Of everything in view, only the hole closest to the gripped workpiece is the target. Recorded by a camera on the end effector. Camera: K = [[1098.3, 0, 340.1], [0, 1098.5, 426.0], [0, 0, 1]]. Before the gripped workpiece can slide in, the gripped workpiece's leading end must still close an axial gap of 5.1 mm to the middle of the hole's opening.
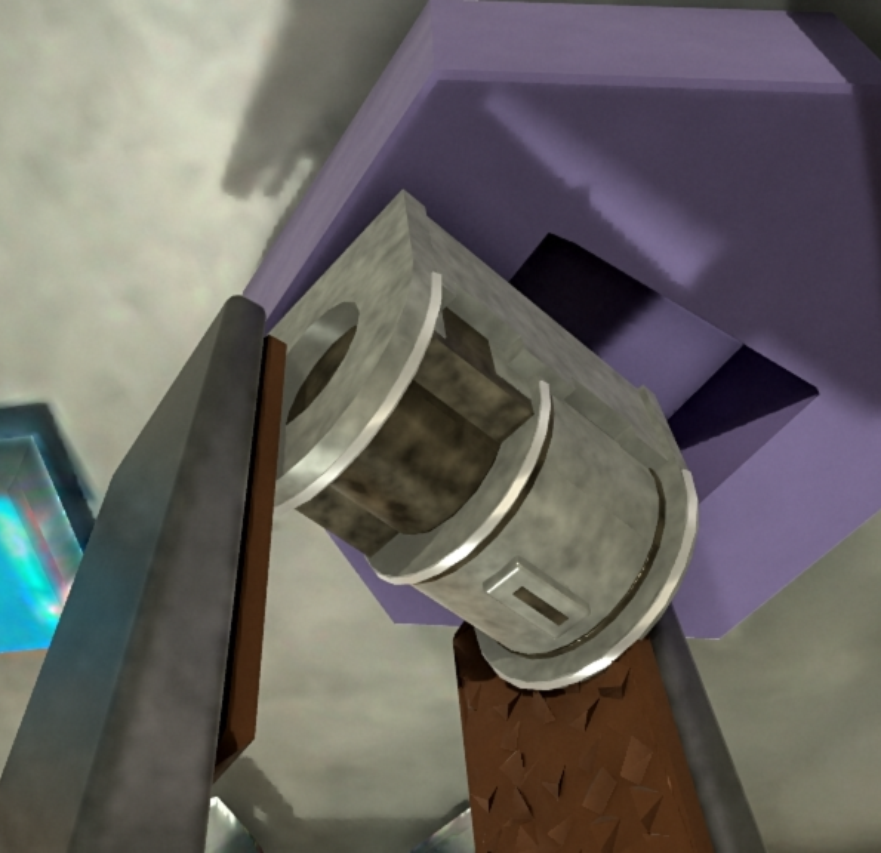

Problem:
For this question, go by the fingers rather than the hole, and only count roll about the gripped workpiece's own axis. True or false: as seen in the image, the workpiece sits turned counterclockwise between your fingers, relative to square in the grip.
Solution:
False
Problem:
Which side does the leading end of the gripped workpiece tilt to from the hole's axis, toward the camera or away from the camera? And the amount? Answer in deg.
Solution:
away, 2°
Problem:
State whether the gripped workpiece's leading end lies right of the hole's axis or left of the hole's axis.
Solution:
left
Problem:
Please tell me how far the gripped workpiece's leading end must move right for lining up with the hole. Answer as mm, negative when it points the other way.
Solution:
17.0
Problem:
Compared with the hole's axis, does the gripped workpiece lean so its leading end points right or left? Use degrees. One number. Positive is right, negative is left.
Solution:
-4
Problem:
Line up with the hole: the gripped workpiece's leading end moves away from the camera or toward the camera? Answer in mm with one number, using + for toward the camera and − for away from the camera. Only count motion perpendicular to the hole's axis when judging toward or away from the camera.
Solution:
-10.0
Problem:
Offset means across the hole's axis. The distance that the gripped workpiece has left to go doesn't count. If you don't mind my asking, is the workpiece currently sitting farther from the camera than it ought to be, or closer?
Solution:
closer
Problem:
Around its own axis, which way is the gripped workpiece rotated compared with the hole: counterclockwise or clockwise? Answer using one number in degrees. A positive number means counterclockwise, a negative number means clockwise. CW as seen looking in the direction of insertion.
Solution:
-9
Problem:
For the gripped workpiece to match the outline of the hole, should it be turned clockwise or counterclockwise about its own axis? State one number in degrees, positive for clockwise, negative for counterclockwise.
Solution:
-9
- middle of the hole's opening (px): (603, 408)
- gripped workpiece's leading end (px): (442, 386)
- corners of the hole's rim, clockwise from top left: (552, 227), (822, 391), (643, 554), (392, 424)
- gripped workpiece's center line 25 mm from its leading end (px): (465, 537)
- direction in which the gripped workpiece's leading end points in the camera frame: [-0.01, -0.57, 0.82]
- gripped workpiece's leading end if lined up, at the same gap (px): (609, 435)
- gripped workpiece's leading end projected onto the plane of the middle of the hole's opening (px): (440, 359)
